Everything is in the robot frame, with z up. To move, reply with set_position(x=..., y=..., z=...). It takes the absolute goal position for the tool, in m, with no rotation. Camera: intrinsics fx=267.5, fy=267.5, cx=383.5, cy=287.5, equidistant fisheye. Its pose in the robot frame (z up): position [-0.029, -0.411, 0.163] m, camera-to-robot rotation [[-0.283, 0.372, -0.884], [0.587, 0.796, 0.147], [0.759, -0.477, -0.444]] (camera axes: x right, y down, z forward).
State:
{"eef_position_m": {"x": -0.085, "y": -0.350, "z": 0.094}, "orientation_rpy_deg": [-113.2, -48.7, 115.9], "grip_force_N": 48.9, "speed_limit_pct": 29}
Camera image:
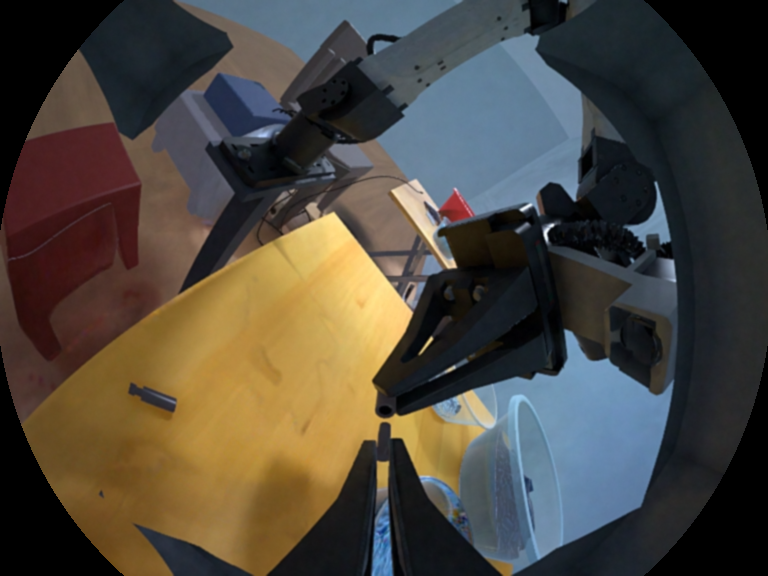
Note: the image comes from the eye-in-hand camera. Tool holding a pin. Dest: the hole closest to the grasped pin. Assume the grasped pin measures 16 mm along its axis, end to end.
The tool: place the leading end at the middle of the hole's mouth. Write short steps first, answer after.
Now at {"x": -0.085, "y": -0.350, "z": 0.094}
Move by {"x": -0.004, "y": -0.004, "z": 0.001}
x: -0.085 - 0.004 = -0.089
y: -0.350 - 0.004 = -0.354
z: 0.094 + 0.001 = 0.095
=> set_position(x=-0.089, y=-0.354, z=0.095)
